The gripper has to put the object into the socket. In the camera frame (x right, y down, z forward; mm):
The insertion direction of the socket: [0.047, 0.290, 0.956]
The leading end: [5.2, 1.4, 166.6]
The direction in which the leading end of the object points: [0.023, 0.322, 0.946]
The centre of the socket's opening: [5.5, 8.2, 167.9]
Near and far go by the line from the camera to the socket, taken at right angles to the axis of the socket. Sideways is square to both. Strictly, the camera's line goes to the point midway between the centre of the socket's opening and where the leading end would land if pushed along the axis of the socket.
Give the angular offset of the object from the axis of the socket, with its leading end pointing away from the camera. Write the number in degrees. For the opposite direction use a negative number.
-2
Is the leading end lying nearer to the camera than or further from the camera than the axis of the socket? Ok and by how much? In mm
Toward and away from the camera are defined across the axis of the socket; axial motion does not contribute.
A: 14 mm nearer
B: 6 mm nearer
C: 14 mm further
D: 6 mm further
D
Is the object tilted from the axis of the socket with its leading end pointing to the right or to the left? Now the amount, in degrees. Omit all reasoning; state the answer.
1° left
